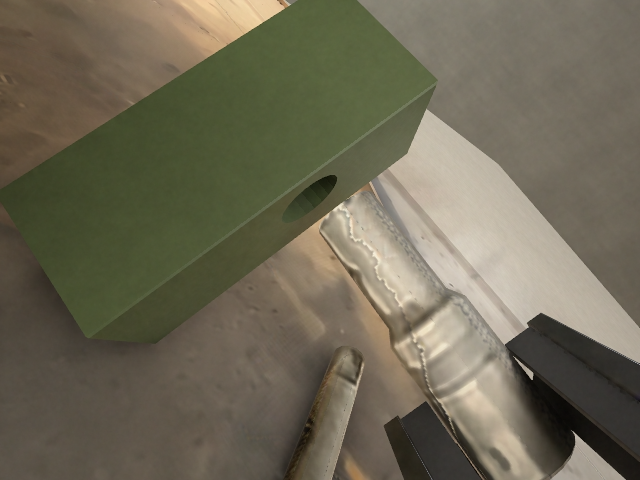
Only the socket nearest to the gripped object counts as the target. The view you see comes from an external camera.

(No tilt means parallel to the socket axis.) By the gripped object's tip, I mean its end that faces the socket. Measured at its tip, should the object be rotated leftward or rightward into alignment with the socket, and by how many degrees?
Leftward, 3.6°
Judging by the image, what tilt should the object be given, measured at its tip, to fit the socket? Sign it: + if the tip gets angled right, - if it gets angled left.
-3.6°
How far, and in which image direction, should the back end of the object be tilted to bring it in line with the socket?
3.6° to the right
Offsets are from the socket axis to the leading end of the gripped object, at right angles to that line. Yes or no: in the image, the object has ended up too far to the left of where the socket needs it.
No
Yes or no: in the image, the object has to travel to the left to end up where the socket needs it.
Yes
